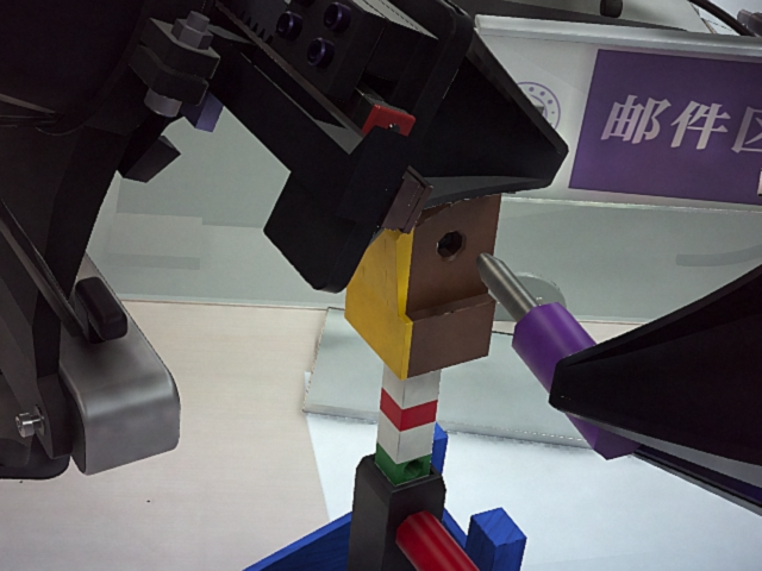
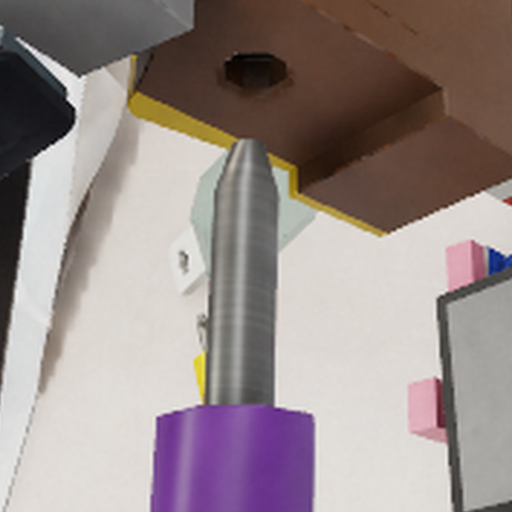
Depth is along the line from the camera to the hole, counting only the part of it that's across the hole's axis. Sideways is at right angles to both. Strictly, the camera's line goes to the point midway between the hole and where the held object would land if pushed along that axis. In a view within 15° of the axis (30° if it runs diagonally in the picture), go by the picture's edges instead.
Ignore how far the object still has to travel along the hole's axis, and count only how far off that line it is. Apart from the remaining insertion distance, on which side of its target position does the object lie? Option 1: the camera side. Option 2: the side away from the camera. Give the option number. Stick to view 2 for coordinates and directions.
1

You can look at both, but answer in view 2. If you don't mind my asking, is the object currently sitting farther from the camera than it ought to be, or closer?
closer

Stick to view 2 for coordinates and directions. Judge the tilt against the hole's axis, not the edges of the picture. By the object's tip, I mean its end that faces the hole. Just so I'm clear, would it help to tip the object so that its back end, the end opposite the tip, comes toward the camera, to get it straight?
Yes

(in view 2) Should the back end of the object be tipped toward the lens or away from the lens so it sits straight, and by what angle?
Toward the lens, 6°
